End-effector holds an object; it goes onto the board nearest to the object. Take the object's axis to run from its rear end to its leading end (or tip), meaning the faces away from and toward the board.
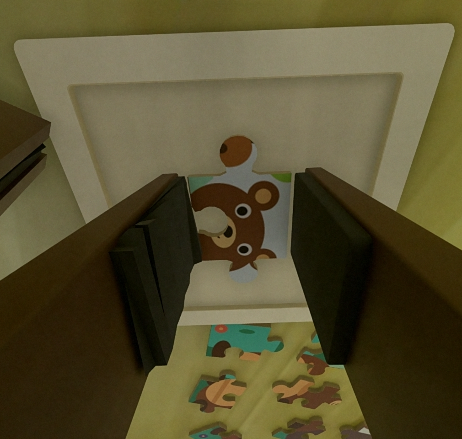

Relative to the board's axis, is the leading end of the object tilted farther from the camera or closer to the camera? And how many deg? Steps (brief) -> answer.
If it were straight, the object would be seen about 29° from end-on
It's seen about 27° from end-on
Its rear end leans 29 - 27 = 2° closer to the camera, so its leading end points farther from the camera
Final answer: 2° farther

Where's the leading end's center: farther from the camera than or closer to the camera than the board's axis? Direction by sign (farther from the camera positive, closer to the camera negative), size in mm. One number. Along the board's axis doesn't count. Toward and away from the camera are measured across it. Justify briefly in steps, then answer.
Leading end at (241, 217), board at (240, 220)
Gap along the axis ≈ 9.0 mm
Pushed straight on, it lands at (240, 205)
Its miss has a component of 15.8 px closer to the camera
Scale that way ≈ 2.48 px/mm
Offset = 15.8 / 2.48 = 6.4 mm
Final answer: -6.4

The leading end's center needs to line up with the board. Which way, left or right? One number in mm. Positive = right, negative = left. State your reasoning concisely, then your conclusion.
Leading end at (241, 217), board at (240, 220)
Gap along the axis ≈ 9.0 mm
Pushed straight on, it lands at (240, 205)
Its miss has a component of 0.9 px right
Scale that way ≈ 2.81 px/mm
Offset = 0.9 / 2.81 = 0.3 mm
Final answer: -0.3
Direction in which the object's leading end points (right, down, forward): [0.00, -0.46, 0.89]
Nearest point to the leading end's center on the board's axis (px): (240, 234)
